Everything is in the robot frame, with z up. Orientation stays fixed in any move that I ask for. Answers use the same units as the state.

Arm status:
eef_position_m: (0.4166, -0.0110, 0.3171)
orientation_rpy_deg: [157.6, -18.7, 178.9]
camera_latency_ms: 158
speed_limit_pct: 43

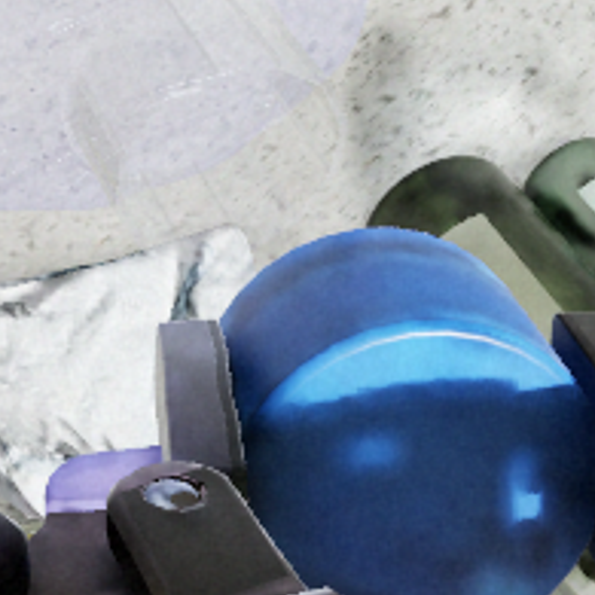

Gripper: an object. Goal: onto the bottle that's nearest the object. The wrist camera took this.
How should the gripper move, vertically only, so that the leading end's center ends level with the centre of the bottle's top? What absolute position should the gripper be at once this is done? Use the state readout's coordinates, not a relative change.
(0.4166, -0.0110, 0.2795)
